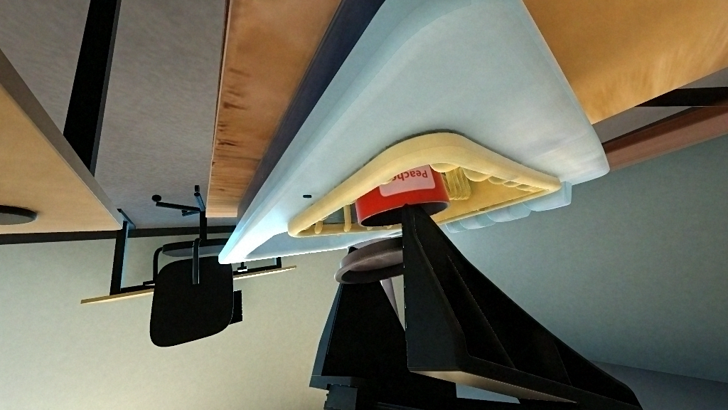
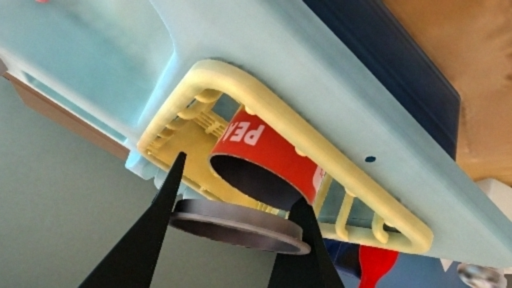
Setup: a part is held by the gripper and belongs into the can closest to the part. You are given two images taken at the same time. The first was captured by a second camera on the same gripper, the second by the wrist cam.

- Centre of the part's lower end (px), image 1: (385, 255)
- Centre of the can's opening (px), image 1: (403, 215)
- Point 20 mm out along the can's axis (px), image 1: (410, 245)
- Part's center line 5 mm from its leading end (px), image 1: (387, 263)
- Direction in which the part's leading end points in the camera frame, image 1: [-0.21, -0.85, 0.49]
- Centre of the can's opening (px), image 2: (257, 185)
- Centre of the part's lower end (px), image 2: (239, 218)
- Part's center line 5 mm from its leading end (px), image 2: (236, 230)
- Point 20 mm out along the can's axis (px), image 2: (240, 218)
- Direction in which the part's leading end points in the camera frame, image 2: [0.20, -0.88, 0.42]
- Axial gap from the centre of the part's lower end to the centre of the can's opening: 24 mm
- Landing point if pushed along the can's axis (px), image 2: (261, 175)
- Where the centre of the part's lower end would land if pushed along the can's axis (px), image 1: (377, 219)

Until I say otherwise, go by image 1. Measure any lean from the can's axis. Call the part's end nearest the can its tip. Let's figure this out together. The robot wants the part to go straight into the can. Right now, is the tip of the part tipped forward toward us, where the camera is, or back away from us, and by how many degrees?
Back away from us, 14 degrees.

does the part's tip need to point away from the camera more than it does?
no

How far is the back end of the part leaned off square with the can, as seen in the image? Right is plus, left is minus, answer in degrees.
4°

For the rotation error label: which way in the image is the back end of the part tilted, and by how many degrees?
Right, 4°

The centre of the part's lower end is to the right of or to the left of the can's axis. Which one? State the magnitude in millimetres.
17 mm left

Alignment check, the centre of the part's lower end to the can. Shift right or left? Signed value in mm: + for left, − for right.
-17

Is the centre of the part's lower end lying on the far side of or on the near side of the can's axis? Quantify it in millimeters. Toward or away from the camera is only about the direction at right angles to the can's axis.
6 mm to the near side

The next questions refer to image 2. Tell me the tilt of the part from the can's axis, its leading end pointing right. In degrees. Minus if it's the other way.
-15

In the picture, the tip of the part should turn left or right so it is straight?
right

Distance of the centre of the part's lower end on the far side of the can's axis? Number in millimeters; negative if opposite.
-18
